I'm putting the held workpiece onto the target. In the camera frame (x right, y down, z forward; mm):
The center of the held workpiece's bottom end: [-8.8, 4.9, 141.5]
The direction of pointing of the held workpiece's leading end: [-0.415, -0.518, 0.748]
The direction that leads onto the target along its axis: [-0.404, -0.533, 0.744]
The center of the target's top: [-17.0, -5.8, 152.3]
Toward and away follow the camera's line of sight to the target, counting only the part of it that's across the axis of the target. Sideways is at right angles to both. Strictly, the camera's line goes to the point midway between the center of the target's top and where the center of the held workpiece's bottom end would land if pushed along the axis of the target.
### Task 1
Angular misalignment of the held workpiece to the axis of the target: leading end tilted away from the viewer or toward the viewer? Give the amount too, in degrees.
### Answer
0°

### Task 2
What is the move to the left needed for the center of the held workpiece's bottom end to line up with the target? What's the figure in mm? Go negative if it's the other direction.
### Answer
0

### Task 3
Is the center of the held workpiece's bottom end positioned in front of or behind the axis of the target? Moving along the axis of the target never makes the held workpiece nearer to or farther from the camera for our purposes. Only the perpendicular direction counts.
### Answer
Behind

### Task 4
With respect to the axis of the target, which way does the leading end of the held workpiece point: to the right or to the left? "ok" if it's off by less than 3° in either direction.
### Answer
ok
